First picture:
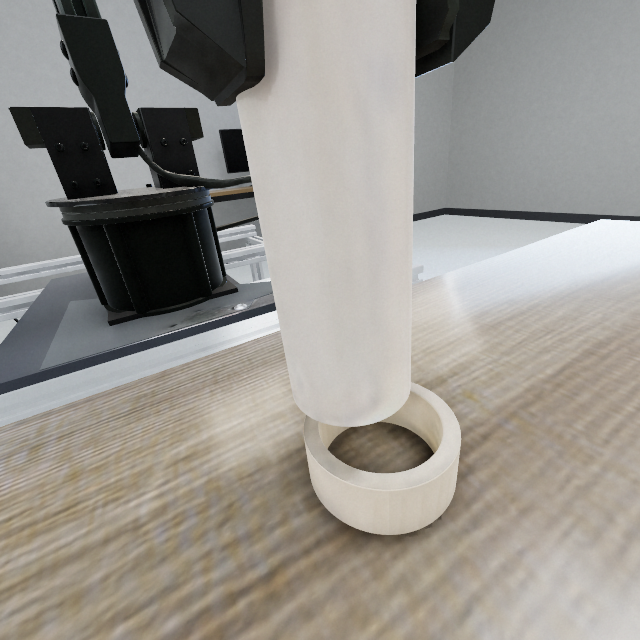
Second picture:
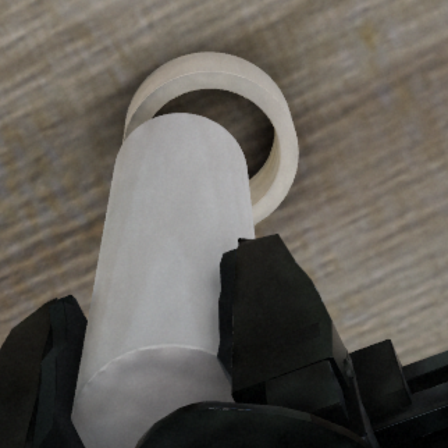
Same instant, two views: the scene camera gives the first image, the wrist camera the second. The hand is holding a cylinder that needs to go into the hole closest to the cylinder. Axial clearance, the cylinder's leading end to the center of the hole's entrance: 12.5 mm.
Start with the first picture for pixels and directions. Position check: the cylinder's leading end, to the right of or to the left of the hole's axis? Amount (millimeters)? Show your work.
Leading end at (350, 384), hole at (378, 420)
Gap along the axis ≈ 12.5 mm
Pushed straight in, it lands at (353, 422)
Its miss has a component of 25.5 px to the left
Scale that way ≈ 3.73 px/mm
Offset = 25.5 / 3.73 = 6.8 mm
Final answer: left, 6.8 mm
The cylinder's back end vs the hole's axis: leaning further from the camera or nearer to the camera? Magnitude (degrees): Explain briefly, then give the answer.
If it were straight, the cylinder would be seen about 53° from end-on
It's seen about 52° from end-on
Its back end leans 53 - 52 = 1° nearer to the camera, so its leading end points further from the camera
Final answer: nearer, 1°
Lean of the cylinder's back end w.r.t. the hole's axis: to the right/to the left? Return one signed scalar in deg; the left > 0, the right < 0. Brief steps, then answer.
Leading end at (350, 384)
50 mm back along its center line: (330, 168)
If it were straight, that would be at (334, 168)
The difference has a component of 3.3 px to the left
At about 5.37 px/mm, that's 3.3 / 5.37 = 0.6 mm
Its back end leans asin(0.6 / 50) = 1° that way, so its leading end points to the right
Final answer: 1
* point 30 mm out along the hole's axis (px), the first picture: (375, 320)
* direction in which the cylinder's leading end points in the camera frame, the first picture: [0.11, 0.89, 0.44]
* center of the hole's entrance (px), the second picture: (210, 155)
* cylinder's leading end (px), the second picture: (180, 174)
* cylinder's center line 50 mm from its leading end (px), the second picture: (177, 288)
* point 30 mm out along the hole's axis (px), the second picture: (214, 209)
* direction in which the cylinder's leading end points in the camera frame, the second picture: [0.04, -0.26, 0.96]
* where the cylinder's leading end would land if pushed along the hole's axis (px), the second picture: (180, 153)
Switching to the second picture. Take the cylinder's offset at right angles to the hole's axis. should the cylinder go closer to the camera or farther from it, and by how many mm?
farther from the camera, 0.8 mm
